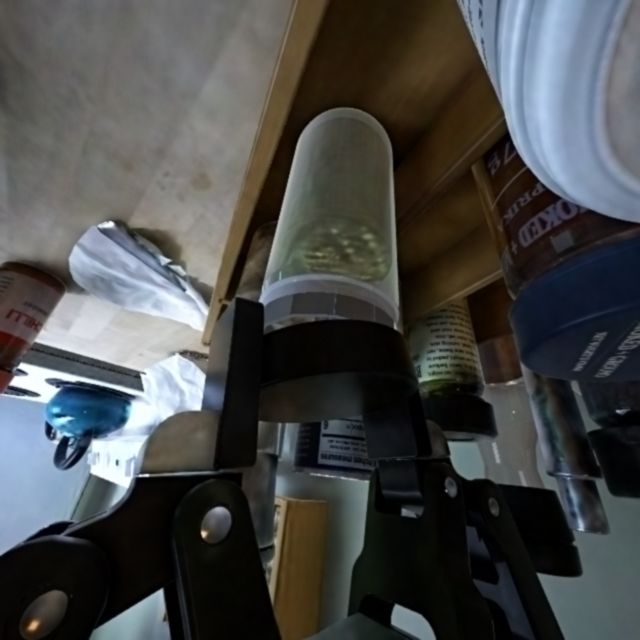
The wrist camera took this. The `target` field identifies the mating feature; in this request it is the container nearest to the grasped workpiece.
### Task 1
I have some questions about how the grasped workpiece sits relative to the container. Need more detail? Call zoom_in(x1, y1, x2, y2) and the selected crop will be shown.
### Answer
zoom_in(210, 160, 500, 450)
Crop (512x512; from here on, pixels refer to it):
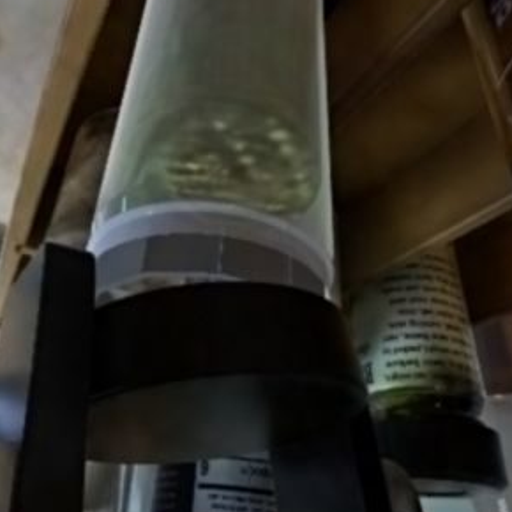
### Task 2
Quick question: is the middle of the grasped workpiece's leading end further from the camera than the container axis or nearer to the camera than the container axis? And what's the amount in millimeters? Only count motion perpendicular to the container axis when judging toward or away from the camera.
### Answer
nearer, 3.6 mm
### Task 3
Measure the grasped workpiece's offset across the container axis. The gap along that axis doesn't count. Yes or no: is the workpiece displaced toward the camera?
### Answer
Yes
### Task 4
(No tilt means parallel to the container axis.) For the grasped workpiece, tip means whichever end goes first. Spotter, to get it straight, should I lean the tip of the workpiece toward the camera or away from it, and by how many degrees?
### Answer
Toward the camera, 2°
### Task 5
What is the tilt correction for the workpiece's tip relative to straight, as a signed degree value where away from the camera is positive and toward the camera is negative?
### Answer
-2°
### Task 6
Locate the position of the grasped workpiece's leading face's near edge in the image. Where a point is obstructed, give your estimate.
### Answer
(204, 278)
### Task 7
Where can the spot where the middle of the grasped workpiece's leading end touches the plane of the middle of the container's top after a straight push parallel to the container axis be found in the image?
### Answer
(201, 324)
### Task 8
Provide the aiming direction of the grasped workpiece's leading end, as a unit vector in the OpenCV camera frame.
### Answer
[-0.11, -0.85, 0.51]
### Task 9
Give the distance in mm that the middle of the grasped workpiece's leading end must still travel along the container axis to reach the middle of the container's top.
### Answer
6.0 mm
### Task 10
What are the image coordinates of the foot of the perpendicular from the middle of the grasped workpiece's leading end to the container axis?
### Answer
(199, 363)
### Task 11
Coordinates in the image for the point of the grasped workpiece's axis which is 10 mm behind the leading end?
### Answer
(205, 414)
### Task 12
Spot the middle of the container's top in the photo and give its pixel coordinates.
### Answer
(202, 332)
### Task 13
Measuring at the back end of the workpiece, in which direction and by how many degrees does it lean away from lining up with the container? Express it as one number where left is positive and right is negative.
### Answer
-12°
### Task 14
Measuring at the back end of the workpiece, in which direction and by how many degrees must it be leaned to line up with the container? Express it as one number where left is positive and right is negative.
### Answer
+12°
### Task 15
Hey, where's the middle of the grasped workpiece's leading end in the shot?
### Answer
(198, 356)
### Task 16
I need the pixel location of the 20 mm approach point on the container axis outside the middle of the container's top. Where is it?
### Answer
(190, 444)
